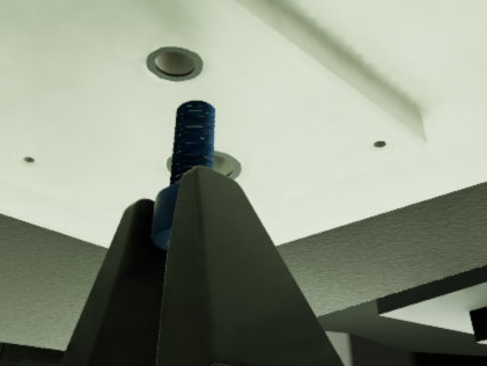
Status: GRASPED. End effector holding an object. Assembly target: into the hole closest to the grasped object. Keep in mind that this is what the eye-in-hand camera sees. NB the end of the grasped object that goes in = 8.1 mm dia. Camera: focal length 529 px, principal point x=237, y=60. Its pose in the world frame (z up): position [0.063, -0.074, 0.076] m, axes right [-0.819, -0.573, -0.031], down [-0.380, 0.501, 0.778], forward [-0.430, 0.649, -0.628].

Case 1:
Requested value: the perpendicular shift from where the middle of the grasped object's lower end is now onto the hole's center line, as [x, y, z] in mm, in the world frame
[4.2, 4.3, 0.0]

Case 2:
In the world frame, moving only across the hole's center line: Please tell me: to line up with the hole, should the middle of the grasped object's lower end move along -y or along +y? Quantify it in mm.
+y, 4.3 mm

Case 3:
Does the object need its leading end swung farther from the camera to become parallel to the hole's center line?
no

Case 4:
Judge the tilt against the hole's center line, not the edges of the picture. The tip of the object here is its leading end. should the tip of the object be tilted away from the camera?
no

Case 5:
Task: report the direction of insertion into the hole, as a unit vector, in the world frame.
[0.00, 0.00, -1.00]

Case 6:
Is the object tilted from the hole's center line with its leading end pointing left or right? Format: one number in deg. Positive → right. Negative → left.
-1

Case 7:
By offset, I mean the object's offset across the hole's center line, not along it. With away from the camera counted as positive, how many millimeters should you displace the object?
2.0 mm

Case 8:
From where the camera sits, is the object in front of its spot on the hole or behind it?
in front

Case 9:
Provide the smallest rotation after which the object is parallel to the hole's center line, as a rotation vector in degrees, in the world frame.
[-3, 0, 0]

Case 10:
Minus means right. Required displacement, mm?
5.7 mm

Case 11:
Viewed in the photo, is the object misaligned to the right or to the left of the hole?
Right
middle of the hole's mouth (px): x=174, y=64
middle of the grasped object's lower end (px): x=196, y=110
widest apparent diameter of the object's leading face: 39 px
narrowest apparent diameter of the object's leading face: 23 px
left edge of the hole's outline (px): x=154, y=62
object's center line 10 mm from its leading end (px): x=193, y=152
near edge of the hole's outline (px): x=176, y=52
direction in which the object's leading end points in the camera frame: [0.00, -0.75, 0.66]
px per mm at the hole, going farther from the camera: 2.7
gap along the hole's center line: 13.0 mm
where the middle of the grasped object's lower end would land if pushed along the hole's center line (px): x=200, y=62
